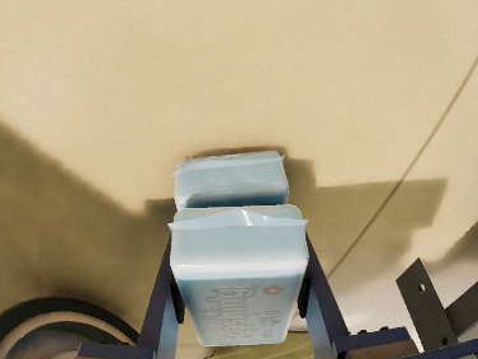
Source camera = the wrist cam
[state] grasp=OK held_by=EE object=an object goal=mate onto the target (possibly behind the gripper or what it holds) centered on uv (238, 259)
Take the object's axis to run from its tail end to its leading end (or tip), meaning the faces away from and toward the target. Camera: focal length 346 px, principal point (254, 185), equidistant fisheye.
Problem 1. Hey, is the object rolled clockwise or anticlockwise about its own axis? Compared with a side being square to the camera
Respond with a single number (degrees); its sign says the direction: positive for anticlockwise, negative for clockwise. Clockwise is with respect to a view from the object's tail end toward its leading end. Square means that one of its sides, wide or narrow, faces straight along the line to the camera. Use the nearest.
0
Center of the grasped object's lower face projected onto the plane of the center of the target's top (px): (237, 255)

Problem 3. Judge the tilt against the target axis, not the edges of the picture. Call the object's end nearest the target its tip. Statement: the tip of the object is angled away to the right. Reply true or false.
true

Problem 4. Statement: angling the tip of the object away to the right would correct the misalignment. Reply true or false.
false

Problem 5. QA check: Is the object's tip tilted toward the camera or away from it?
The tip is tilted 4° toward the camera.

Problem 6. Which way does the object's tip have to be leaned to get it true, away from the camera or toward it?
Away

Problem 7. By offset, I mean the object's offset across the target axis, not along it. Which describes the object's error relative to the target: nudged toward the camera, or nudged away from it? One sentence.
It's nudged toward the camera.

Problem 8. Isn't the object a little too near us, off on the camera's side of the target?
Yes
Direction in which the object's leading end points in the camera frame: [-0.07, -0.72, 0.69]
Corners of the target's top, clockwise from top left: (176, 200), (287, 188), (280, 296), (204, 305)

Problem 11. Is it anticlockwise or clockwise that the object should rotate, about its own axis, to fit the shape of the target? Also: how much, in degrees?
2° anticlockwise

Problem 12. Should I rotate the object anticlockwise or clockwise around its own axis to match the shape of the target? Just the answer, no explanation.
Anticlockwise
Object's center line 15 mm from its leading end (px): (240, 291)
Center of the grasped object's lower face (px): (238, 264)
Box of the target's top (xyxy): [176, 188, 287, 305]
